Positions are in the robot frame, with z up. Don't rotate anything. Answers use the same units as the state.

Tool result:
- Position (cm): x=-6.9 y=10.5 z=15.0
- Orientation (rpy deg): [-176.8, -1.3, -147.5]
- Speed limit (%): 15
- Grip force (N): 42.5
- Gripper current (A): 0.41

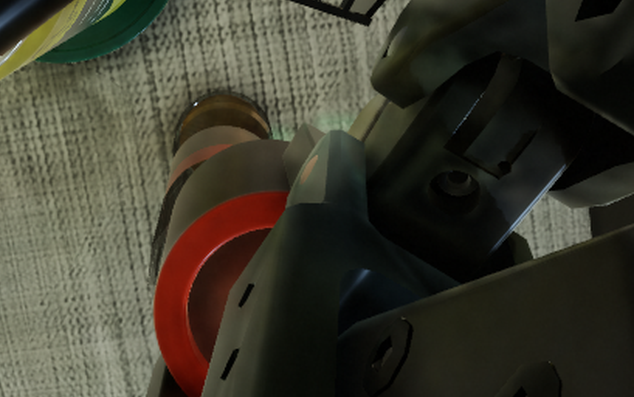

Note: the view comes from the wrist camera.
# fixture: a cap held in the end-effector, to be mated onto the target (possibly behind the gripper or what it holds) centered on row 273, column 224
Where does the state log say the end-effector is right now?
x=-6.9 y=10.5 z=15.0
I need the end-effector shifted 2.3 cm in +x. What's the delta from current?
x=2.3 y=0.0 z=0.0
